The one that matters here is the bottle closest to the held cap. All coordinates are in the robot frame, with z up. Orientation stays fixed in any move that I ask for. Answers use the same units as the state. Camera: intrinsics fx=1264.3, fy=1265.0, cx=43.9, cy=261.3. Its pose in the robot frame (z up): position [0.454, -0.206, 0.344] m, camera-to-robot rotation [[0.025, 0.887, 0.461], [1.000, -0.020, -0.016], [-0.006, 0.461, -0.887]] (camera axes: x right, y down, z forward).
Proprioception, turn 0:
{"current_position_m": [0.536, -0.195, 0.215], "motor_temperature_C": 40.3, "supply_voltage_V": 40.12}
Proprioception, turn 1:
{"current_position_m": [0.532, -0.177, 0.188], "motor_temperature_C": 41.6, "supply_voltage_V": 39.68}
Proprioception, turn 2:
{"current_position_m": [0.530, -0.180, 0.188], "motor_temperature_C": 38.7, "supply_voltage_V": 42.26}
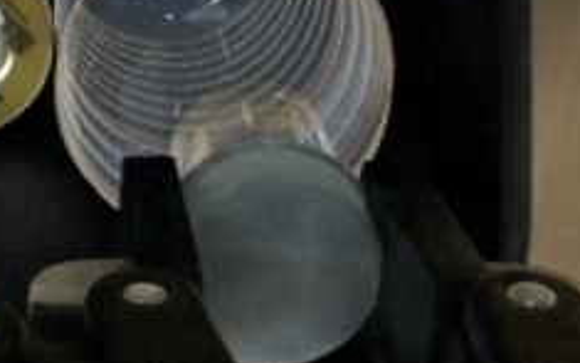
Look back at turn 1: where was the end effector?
[0.532, -0.177, 0.188]
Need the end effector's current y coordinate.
-0.180 m
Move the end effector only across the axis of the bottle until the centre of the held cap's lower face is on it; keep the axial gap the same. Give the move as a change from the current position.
[0.005, 0.004, 0.000]
